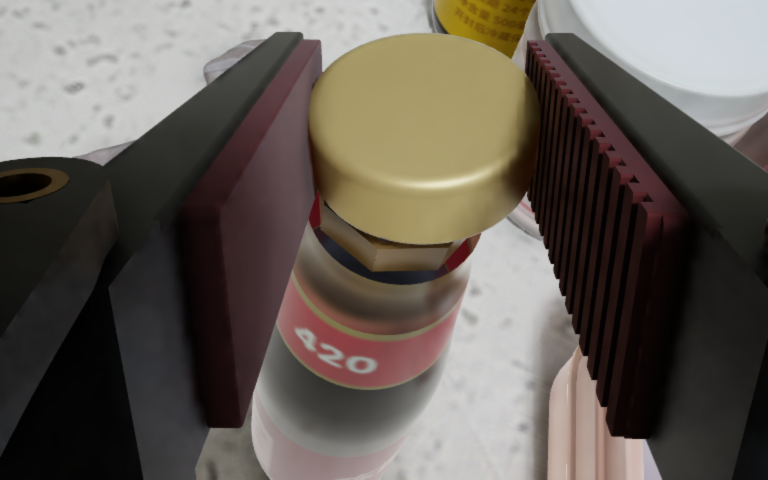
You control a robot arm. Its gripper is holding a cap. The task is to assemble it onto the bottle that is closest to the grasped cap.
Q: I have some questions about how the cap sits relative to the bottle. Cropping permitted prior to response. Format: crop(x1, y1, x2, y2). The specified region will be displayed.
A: crop(140, 0, 510, 370)
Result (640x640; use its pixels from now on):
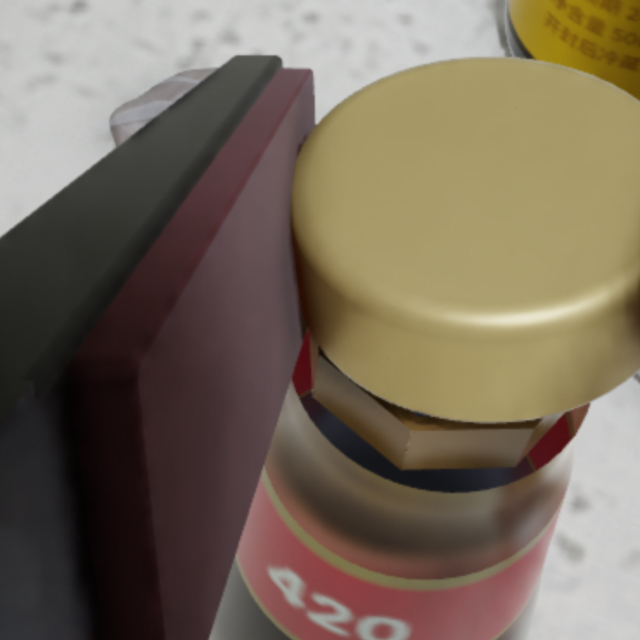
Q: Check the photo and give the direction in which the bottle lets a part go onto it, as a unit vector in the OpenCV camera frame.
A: [-0.14, 0.44, 0.88]
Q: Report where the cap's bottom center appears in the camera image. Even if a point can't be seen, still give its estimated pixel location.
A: (487, 277)
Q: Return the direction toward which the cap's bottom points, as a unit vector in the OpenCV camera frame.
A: [0.02, 0.63, 0.78]
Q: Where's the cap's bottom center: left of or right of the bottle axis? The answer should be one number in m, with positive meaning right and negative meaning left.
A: 0.002
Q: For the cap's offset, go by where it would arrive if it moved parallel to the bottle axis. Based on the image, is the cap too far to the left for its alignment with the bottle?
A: No
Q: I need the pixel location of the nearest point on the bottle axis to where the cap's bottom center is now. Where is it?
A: (467, 272)
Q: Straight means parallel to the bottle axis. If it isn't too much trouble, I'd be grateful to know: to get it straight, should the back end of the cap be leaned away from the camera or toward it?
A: Toward
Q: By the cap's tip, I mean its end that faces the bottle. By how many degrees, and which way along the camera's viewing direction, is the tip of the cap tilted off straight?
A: 9° toward the camera
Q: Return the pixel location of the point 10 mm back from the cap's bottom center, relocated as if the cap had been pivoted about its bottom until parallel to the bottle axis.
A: (510, 211)
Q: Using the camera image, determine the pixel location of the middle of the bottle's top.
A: (458, 301)
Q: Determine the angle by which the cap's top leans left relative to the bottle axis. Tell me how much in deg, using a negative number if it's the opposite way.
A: 12
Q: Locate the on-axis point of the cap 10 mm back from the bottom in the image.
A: (489, 191)
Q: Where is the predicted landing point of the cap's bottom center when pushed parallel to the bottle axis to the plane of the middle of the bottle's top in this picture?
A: (478, 305)
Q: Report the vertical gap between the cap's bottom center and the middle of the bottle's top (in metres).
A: 0.005 m
